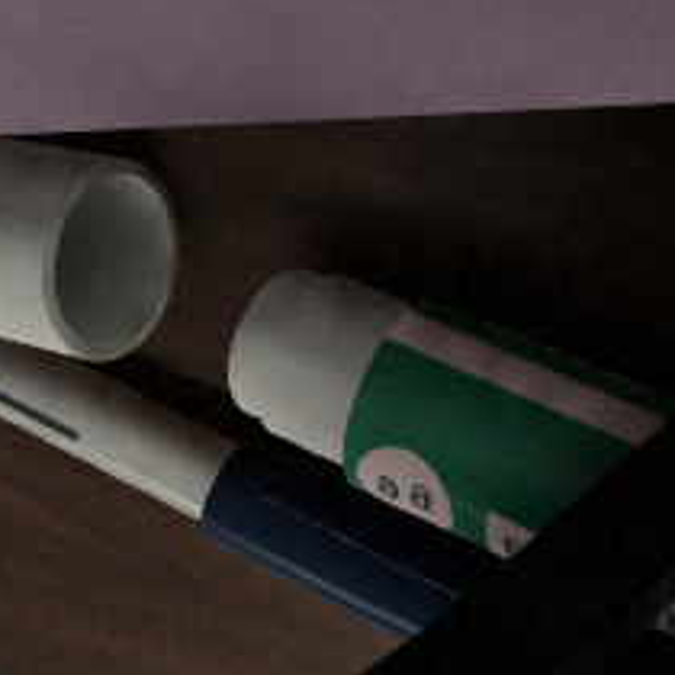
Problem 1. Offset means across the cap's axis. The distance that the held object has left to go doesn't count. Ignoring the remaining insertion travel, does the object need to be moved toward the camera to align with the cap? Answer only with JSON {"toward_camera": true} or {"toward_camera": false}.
{"toward_camera": true}
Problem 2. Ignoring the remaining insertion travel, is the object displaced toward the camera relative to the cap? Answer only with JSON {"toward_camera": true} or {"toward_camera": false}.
{"toward_camera": false}
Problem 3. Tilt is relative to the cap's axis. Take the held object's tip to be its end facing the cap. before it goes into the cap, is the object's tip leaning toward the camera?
yes
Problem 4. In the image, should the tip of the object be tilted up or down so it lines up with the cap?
down
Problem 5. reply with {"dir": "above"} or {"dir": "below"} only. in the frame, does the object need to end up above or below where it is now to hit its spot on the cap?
{"dir": "above"}
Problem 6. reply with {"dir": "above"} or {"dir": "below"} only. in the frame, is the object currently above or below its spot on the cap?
{"dir": "below"}
